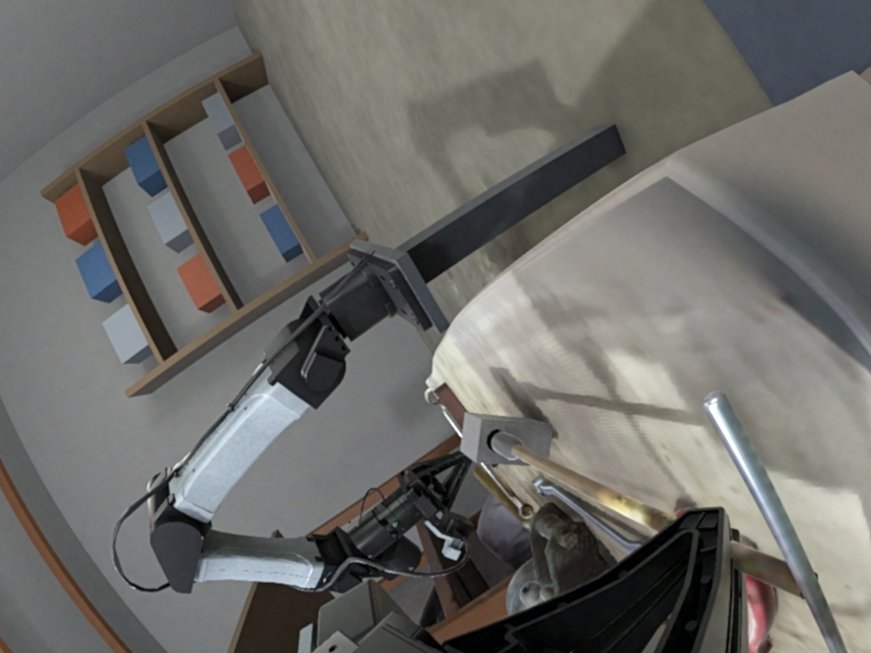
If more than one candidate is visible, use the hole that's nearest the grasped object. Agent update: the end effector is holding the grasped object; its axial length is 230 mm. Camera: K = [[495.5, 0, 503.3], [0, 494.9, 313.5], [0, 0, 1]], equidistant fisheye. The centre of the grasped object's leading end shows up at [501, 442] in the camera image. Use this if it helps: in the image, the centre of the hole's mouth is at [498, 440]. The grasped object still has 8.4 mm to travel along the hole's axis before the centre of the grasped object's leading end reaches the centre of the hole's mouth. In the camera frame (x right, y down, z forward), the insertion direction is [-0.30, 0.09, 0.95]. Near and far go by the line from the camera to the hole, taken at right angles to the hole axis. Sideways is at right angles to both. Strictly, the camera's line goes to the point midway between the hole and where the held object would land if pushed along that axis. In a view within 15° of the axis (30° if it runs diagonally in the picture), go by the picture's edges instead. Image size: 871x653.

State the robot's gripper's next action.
It's lined up and straight, so push it straight in.
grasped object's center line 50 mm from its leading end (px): [531, 457]
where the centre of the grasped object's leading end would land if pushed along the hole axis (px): [497, 440]
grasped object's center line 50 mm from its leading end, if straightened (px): [530, 456]
